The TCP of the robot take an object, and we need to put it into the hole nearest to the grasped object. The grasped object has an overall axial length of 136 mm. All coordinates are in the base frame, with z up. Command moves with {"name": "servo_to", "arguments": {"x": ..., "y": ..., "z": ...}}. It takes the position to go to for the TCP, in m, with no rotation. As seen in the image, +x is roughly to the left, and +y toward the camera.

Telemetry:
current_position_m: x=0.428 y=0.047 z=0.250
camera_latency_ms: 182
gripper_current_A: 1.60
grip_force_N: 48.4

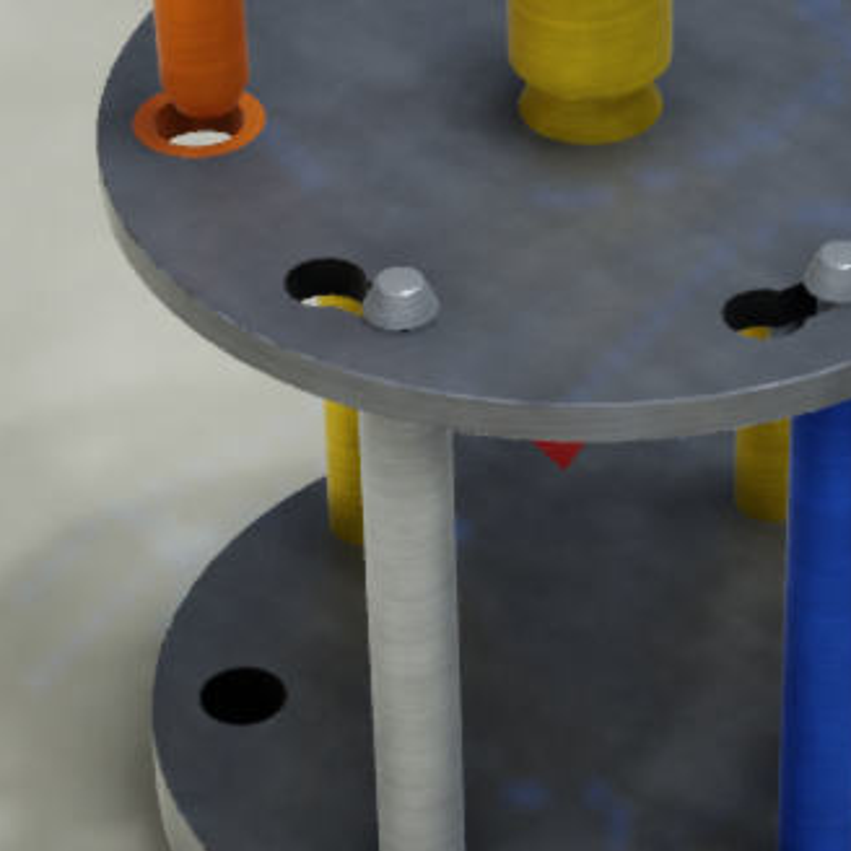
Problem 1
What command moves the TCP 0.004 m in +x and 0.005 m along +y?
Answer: {"name": "servo_to", "arguments": {"x": 0.432, "y": 0.052, "z": 0.250}}
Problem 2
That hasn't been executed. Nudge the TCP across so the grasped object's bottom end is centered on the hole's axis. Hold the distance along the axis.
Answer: {"name": "servo_to", "arguments": {"x": 0.429, "y": 0.044, "z": 0.250}}
